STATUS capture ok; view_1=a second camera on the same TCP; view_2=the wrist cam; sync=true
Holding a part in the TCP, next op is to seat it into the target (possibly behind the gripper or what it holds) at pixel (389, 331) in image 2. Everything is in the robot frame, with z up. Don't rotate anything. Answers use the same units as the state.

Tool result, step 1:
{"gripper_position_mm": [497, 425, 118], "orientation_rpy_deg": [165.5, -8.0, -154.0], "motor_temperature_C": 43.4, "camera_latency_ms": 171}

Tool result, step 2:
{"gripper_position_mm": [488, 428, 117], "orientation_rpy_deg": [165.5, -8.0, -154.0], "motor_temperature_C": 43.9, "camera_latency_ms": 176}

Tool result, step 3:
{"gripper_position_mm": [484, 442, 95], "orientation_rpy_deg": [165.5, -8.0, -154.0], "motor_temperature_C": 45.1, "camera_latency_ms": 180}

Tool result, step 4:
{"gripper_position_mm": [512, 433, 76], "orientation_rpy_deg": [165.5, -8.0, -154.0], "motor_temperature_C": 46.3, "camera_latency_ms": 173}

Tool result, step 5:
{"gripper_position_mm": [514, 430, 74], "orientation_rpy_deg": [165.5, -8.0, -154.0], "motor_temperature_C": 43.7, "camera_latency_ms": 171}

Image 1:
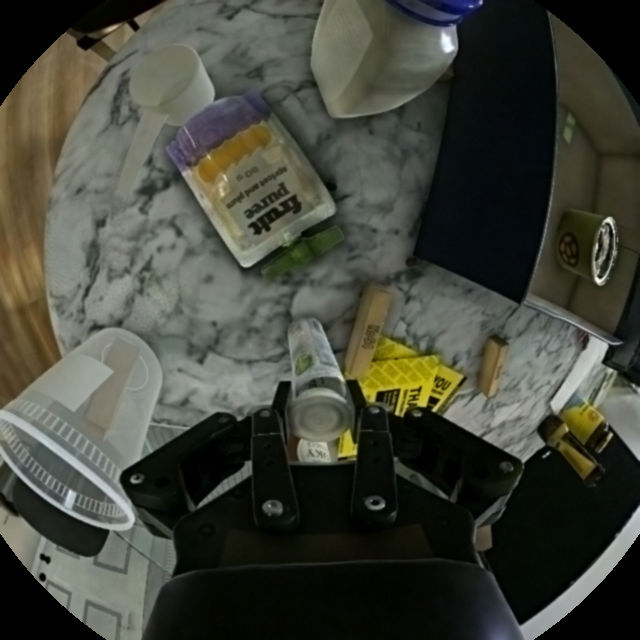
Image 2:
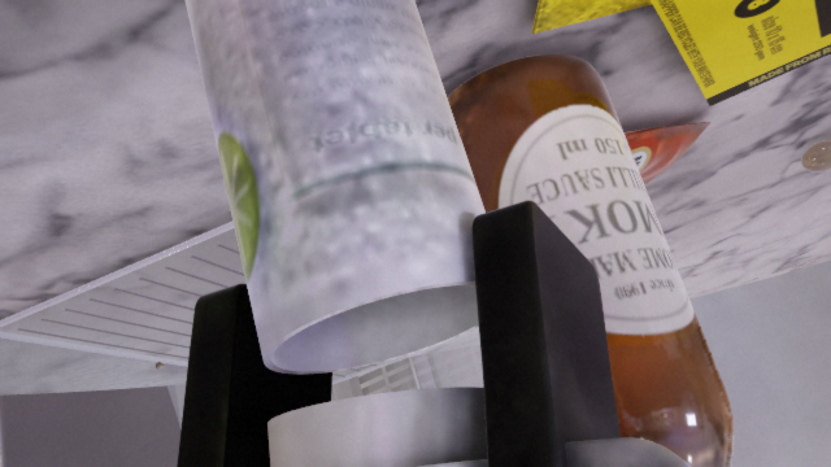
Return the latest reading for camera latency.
171 ms
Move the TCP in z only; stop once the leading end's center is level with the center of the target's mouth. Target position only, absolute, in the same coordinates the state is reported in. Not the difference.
[514, 430, 66]
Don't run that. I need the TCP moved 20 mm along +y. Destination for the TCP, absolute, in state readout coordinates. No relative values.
[514, 450, 74]
